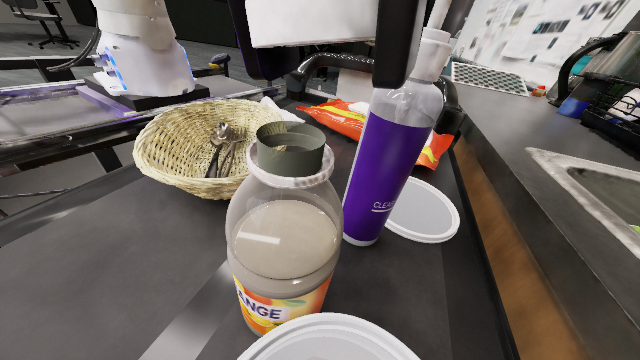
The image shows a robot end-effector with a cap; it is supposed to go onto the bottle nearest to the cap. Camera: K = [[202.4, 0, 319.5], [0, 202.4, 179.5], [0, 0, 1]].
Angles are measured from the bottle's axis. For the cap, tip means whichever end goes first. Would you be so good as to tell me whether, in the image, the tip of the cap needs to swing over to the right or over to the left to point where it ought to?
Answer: It needs to swing 11° over to the left.

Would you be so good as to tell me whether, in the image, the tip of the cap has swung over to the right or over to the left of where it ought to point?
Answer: It has swung 11° over to the right.

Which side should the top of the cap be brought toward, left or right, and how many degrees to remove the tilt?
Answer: Right, 11°

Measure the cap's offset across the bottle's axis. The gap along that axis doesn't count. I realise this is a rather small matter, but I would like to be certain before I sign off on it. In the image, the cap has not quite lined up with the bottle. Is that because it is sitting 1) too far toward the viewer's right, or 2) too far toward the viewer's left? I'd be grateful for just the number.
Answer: 1

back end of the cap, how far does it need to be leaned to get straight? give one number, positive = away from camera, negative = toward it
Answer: -5°

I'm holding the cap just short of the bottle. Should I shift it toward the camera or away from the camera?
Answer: I should shift it away from the camera.

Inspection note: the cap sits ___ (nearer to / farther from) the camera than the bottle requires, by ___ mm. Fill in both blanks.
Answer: Nearer to, 7.4 mm

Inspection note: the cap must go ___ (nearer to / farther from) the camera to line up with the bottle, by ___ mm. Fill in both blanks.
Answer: Farther from, 7.4 mm
